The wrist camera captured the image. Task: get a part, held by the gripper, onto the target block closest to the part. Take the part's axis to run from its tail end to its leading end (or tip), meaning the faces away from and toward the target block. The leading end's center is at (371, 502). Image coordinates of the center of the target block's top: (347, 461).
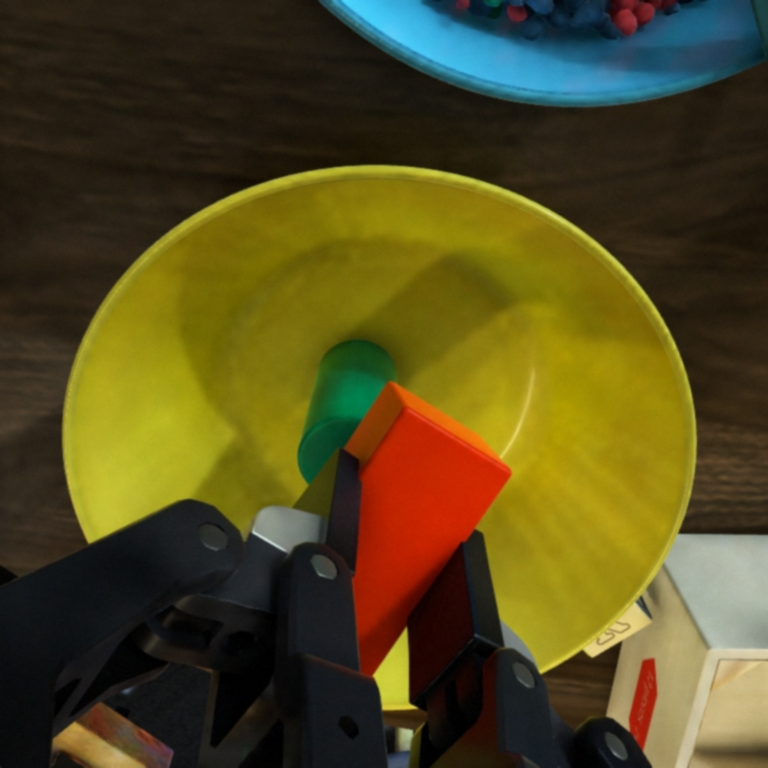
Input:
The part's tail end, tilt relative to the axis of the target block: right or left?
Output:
right
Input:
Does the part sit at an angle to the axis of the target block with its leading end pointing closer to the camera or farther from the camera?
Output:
farther
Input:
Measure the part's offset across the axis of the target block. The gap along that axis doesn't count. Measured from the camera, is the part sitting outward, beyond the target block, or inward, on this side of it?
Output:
Outward
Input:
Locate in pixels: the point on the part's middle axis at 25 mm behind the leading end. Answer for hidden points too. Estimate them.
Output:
(383, 545)
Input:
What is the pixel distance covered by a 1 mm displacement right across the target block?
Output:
3.6
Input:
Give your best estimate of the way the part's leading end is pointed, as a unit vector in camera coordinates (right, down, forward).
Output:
[-0.12, -0.21, 0.97]
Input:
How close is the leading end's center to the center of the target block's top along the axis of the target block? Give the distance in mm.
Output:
15.6 mm
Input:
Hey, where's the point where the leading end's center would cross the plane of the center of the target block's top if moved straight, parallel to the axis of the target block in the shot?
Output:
(372, 470)
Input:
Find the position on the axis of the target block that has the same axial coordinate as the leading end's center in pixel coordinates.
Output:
(344, 493)
